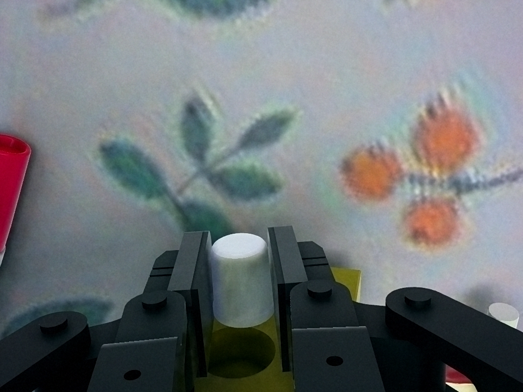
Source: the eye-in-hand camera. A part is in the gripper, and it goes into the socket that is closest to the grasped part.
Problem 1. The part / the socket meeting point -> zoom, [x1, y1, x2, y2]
[150, 202, 340, 392]
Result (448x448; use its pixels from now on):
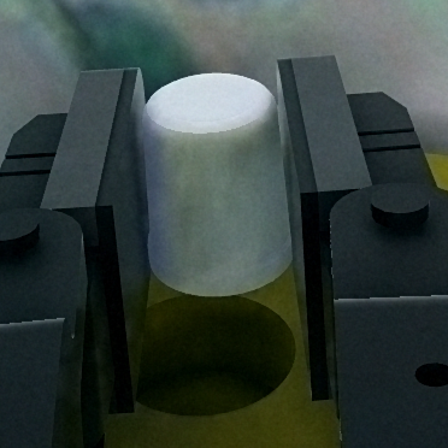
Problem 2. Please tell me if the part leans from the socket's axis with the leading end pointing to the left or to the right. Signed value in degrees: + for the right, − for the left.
2
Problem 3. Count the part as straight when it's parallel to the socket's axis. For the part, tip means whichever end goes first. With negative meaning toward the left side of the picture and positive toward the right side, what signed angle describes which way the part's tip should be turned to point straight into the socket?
-2°
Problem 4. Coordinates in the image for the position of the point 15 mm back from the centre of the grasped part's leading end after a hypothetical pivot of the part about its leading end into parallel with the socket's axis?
[216, 139]
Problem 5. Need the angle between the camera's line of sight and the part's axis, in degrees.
56
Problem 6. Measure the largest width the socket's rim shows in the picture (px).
187
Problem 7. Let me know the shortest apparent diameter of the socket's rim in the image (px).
122
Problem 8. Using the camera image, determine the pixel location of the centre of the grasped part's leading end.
[222, 253]
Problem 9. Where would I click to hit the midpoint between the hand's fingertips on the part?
[215, 164]
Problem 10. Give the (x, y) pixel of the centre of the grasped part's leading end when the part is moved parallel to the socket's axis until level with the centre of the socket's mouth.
[225, 330]
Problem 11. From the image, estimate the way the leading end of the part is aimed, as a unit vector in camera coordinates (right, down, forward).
[0.06, 0.92, 0.39]
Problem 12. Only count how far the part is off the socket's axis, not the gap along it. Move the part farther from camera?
No
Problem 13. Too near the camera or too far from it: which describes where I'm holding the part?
Too far from it.
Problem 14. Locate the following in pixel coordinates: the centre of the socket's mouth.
[202, 350]
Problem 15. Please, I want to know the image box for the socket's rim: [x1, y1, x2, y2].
[109, 293, 295, 415]
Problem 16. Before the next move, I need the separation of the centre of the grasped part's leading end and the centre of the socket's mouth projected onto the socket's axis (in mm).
10.9
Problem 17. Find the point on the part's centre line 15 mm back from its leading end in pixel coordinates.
[212, 138]
